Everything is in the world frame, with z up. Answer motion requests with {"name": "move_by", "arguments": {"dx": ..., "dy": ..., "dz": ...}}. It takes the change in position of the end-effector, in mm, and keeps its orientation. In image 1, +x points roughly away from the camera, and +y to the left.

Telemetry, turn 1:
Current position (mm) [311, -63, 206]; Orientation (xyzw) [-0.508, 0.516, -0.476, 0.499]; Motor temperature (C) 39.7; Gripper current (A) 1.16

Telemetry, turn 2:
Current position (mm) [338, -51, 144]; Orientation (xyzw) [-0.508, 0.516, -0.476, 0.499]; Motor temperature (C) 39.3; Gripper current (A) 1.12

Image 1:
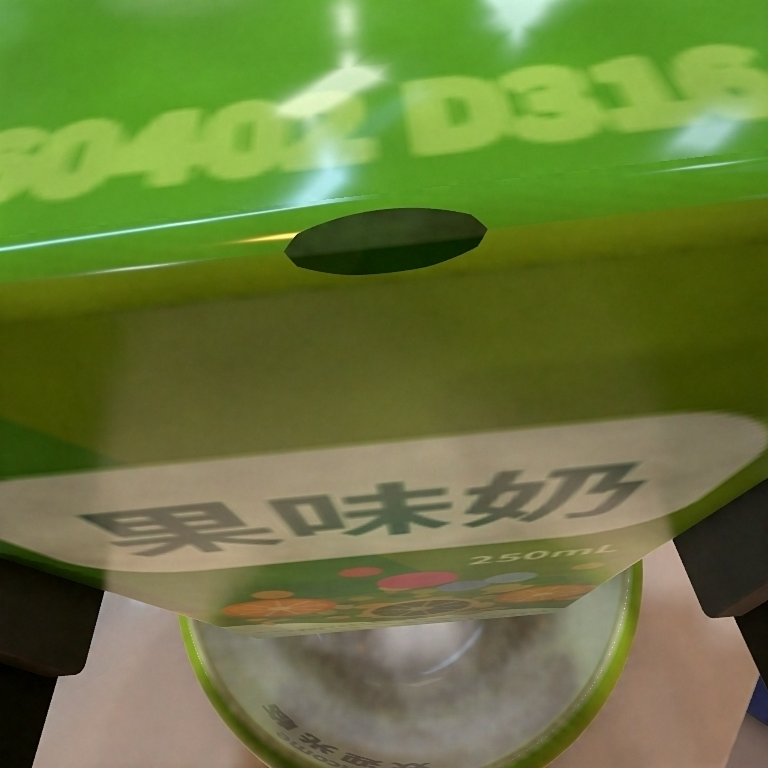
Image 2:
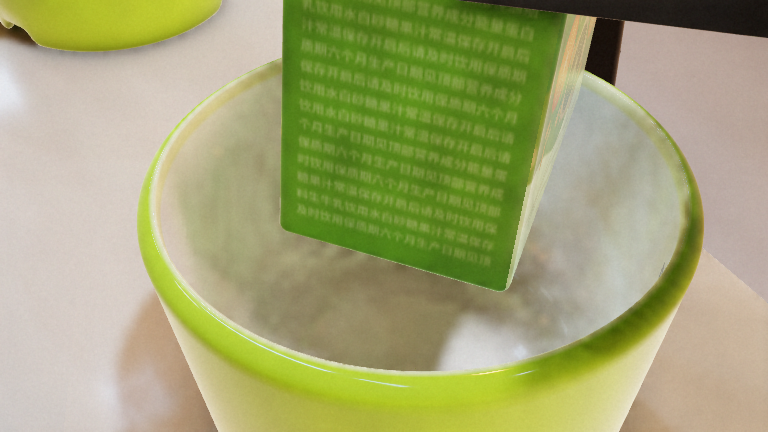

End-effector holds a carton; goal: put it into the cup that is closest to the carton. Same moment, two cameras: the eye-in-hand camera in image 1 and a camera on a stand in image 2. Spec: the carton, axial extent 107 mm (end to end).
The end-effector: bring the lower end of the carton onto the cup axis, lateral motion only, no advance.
{"name": "move_by", "arguments": {"dx": 5, "dy": 0, "dz": 0}}

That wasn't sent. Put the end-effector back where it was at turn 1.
{"name": "move_by", "arguments": {"dx": -27, "dy": -12, "dz": 62}}
